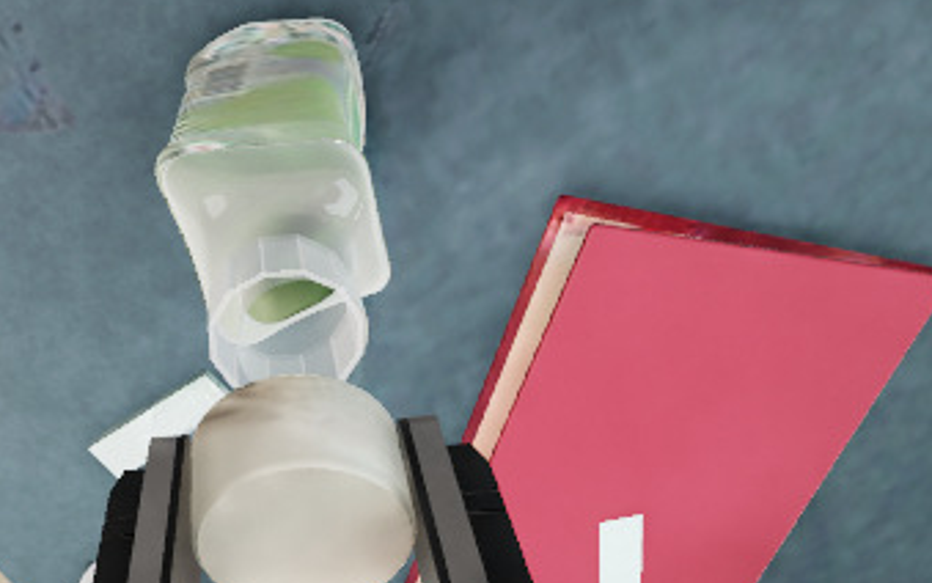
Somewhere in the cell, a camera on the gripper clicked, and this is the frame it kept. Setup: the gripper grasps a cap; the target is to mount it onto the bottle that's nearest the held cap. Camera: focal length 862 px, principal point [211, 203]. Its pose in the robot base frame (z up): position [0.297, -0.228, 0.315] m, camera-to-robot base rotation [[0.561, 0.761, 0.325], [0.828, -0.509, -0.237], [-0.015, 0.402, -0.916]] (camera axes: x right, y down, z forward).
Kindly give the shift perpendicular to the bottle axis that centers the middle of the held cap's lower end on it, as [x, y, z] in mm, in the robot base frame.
[-8.0, 5.2, 0.0]

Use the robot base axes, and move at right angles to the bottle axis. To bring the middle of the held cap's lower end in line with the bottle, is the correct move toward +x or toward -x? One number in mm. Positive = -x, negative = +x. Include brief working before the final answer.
Move to the right ≈ 1.0 mm, along [0.45, 0.89, 0.00]
Move away from the viewer ≈ -9.5 mm, along [0.89, -0.45, 0.00]
x: 1.0 × 0.45 + -9.5 × 0.89 = -8.0 mm
Answer: 8.0

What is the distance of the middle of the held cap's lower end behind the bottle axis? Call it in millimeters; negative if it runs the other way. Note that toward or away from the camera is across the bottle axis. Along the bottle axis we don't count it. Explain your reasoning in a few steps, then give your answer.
Leading end at [294, 453], bottle at [286, 338]
Gap along the axis ≈ 24.2 mm
Pushed straight on, it lands at [286, 376]
Its miss has a component of 38.1 px away from the viewer
Scale that way ≈ 4.02 px/mm
Offset = 38.1 / 4.02 = 9.5 mm
Answer: 9.5

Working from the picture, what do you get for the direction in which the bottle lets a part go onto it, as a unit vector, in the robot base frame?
[0.00, 0.00, -1.00]

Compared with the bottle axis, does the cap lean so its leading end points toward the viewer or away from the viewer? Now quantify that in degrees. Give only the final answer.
Toward, 7 degrees

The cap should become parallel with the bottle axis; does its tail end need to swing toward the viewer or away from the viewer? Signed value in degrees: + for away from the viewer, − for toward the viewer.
-7

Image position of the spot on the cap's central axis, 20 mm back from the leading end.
[304, 543]

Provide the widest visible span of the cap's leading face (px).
207 px

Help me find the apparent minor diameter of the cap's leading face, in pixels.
148 px

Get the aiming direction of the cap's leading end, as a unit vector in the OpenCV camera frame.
[0.00, -0.50, 0.86]

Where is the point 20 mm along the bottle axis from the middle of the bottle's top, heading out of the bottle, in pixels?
[293, 397]

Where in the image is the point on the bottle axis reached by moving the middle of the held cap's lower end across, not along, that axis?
[295, 411]
